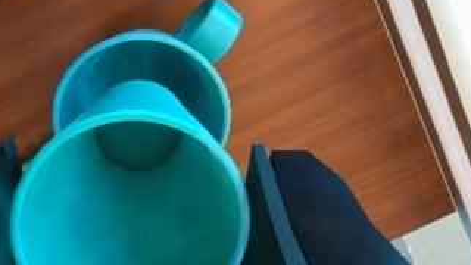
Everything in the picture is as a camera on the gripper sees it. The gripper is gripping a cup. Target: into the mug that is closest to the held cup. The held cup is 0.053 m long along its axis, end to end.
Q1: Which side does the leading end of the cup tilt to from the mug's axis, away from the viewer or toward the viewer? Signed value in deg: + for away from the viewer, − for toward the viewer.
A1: 7

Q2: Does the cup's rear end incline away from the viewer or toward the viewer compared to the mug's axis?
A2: toward

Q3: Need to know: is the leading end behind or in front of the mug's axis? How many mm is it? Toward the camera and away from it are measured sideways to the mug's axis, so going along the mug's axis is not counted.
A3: in front, 0.5 mm

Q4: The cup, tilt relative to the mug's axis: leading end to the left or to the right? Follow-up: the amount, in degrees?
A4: left, 1°
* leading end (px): (138, 126)
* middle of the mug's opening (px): (142, 121)
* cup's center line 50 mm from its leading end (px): (133, 218)
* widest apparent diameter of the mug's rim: 167 px
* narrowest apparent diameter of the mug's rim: 153 px
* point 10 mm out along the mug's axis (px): (141, 135)
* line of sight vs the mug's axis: 25°
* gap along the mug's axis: 4.6 mm
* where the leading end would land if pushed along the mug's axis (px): (139, 119)
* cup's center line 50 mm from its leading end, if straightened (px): (128, 246)
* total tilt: 7°
